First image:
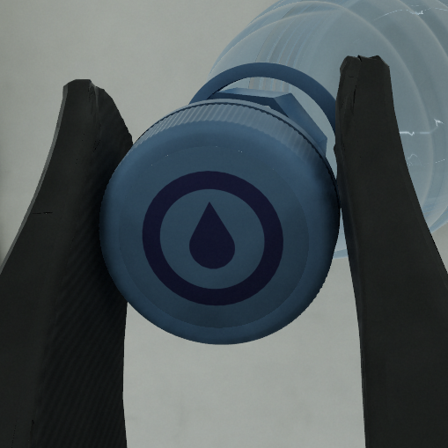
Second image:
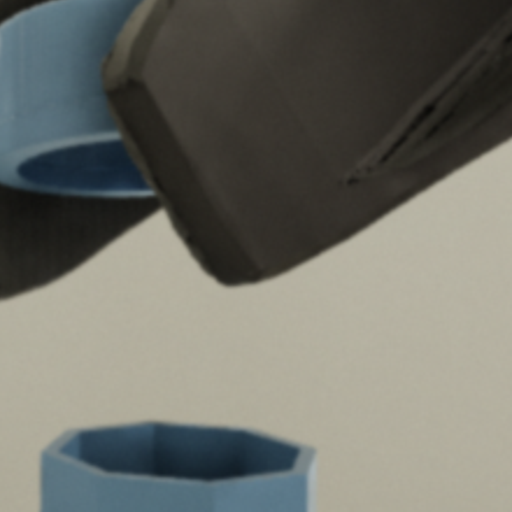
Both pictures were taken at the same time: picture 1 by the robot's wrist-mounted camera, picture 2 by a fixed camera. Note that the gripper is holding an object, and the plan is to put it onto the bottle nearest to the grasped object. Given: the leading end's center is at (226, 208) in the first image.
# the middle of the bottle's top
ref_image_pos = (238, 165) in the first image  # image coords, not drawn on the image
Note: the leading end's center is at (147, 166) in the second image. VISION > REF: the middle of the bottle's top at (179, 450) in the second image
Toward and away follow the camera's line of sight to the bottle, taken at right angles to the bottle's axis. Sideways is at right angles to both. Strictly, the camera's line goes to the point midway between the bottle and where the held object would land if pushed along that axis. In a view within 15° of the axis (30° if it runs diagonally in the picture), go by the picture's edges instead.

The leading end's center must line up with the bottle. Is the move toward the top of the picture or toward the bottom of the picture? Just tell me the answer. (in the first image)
up

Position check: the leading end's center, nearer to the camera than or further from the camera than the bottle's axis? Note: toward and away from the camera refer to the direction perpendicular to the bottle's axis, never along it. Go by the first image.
nearer

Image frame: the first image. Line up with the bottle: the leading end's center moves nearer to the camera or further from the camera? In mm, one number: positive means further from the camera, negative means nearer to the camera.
5.9

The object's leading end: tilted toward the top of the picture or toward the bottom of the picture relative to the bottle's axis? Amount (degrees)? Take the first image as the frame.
11.1° up

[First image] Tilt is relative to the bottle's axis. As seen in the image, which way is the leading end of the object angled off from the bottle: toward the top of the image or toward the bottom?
top

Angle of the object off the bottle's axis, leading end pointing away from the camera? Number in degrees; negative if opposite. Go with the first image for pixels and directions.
8.5

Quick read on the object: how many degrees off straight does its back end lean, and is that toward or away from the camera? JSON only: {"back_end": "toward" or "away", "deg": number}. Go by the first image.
{"back_end": "toward", "deg": 8.5}
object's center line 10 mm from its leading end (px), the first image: (215, 231)
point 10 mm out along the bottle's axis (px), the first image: (216, 174)
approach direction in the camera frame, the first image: [0.44, -0.19, 0.88]
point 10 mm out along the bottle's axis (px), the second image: (180, 342)
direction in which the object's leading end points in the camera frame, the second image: [0.01, 0.99, -0.16]
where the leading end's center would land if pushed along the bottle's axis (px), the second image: (144, 432)
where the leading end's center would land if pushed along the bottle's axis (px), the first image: (282, 179)
